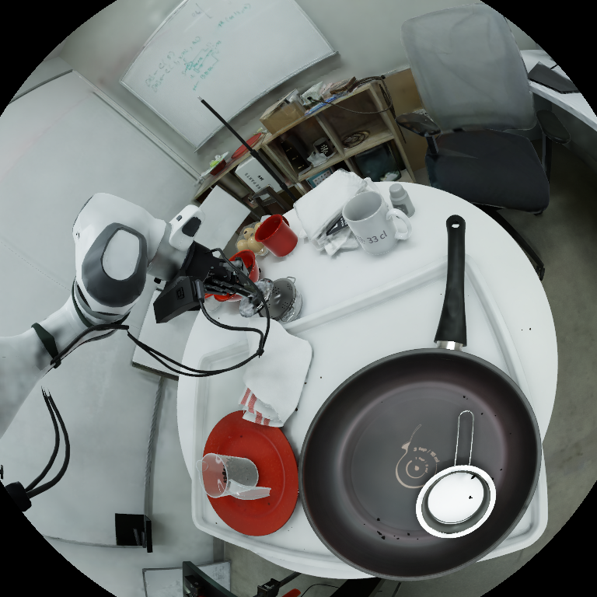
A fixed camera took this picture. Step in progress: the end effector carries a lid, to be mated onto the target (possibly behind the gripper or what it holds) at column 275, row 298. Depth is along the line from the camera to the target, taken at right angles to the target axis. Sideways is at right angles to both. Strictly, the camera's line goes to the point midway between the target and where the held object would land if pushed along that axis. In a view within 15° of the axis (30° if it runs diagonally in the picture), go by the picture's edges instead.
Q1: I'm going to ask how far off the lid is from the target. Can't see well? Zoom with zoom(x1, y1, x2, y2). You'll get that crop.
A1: zoom(210, 260, 320, 370)
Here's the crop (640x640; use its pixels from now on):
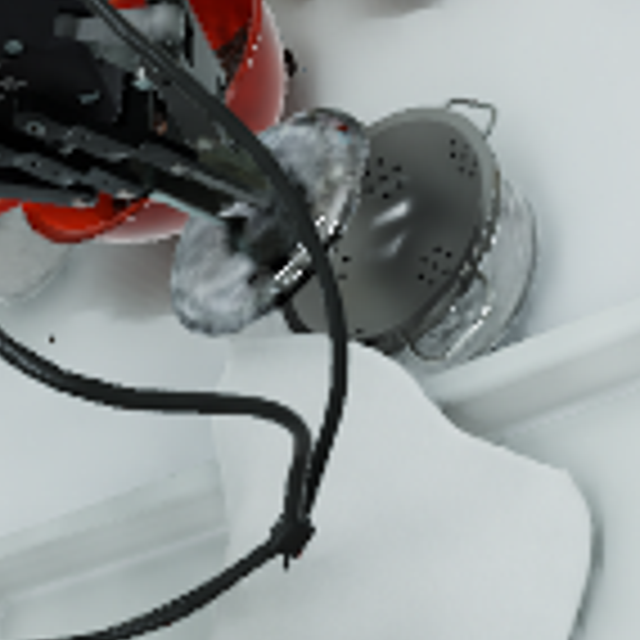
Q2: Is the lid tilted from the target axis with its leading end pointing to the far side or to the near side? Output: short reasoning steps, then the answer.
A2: If it were straight, the lid would be seen about 55° from end-on
It's seen about 61° from end-on
Its back end leans 61 - 55 = 6° to the far side, so its leading end points to the near side
So: near side
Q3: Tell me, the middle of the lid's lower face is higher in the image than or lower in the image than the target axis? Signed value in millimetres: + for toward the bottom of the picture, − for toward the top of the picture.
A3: 21.8
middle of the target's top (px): (378, 225)
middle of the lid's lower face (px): (266, 220)
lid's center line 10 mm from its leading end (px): (246, 204)
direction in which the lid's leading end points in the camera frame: [0.59, 0.54, 0.61]
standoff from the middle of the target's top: 26.4 mm
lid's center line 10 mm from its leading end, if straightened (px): (247, 207)
